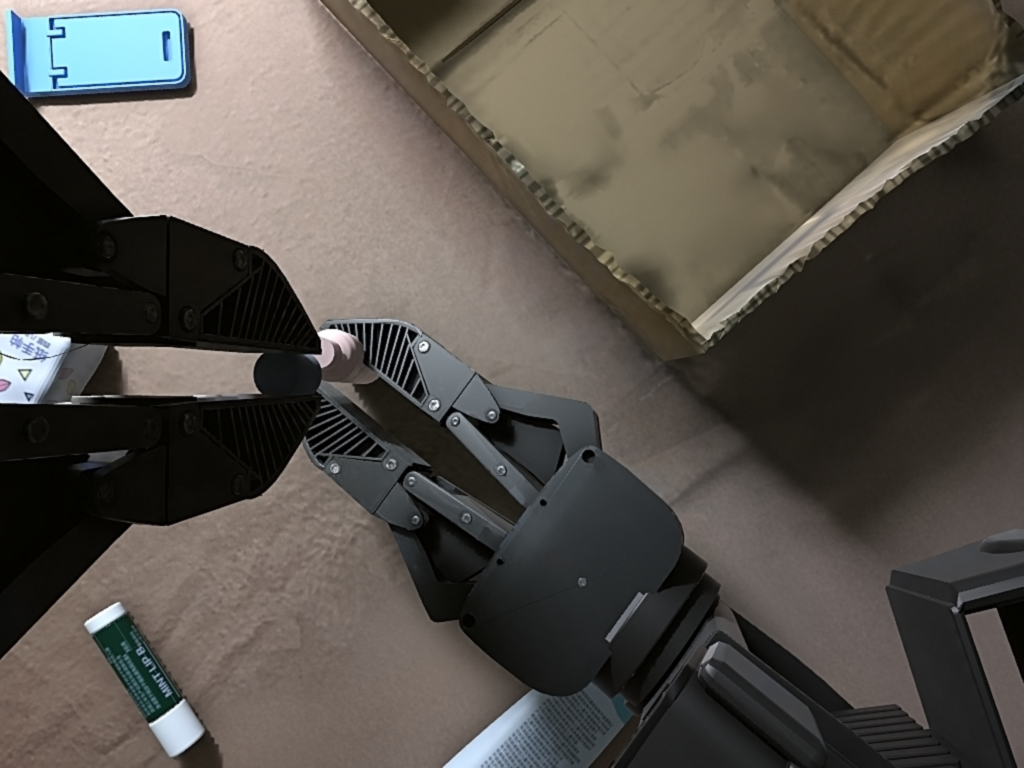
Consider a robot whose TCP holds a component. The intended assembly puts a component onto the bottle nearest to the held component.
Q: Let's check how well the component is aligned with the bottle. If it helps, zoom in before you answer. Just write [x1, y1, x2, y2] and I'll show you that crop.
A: [220, 320, 370, 470]
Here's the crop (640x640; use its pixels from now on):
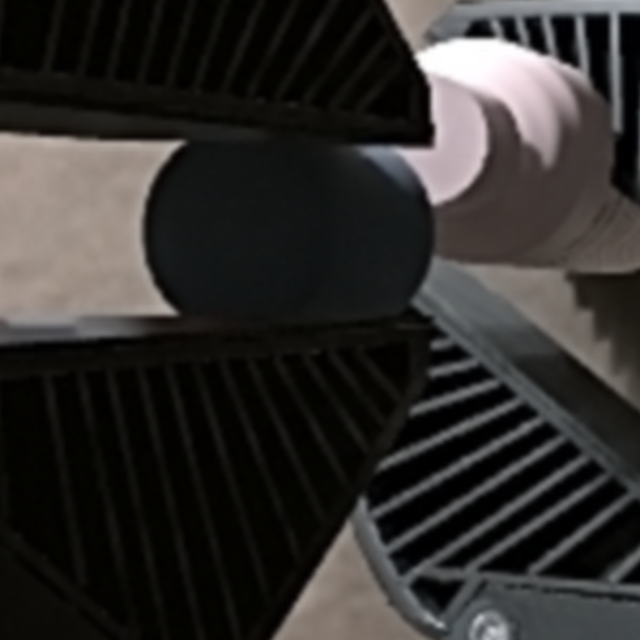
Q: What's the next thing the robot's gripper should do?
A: Swing the component's rear end 2° up in the image and 15° towards the camera, pivoting on its leading end. Move the component 8 mm up in the image and 4 mm away from the camera. Then guide it straight on.
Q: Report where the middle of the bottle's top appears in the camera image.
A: [420, 139]
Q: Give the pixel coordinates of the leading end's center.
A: [351, 234]
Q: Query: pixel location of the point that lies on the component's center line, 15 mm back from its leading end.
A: [228, 230]
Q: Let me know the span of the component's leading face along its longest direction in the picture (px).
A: 201 px
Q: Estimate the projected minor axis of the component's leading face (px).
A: 176 px
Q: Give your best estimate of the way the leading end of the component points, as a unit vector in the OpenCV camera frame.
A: [0.25, 0.01, 0.97]
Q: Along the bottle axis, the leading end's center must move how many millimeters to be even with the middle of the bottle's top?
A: 27 mm
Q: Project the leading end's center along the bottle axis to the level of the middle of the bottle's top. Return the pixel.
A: [456, 243]
